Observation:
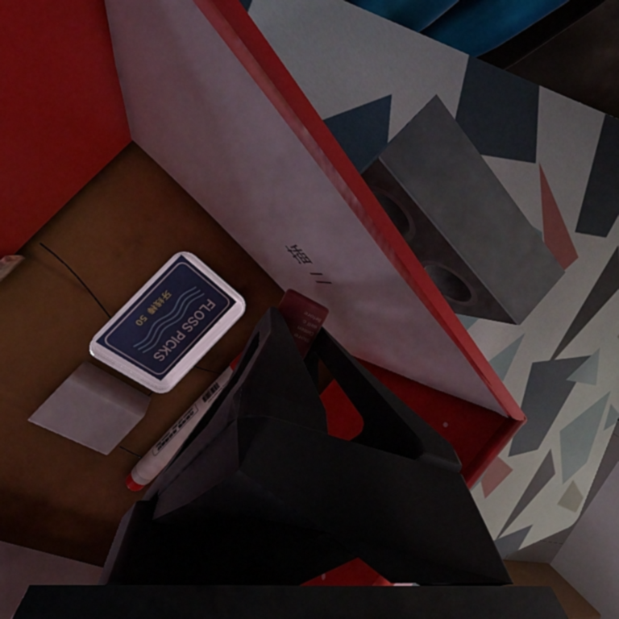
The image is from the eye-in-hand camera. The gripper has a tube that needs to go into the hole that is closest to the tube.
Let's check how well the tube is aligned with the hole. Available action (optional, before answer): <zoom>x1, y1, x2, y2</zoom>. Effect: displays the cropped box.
<zoom>200, 140, 430, 370</zoom>
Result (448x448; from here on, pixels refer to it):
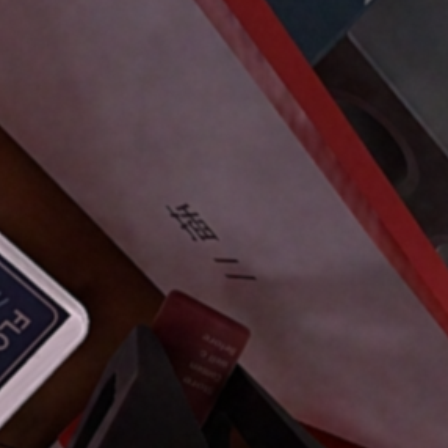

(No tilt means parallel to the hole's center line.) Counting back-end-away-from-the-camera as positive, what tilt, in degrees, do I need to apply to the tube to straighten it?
-5 degrees

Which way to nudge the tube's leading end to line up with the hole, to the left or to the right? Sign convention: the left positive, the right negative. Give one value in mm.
0.0

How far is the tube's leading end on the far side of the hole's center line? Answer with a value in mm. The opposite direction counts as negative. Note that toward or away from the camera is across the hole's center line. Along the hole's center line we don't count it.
0.4

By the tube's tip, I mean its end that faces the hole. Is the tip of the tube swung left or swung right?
It's swung left.

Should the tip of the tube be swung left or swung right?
It should be swung right.

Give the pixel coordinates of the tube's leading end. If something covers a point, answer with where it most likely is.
[213, 308]

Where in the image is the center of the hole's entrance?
[361, 145]

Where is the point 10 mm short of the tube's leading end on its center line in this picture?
[194, 344]

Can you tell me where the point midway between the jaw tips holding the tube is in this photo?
[174, 359]

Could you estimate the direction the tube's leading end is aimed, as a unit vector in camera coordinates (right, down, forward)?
[0.48, -0.88, -0.05]

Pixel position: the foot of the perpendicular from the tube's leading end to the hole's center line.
[213, 308]

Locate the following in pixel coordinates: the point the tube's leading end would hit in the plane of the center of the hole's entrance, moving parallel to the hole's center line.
[361, 146]
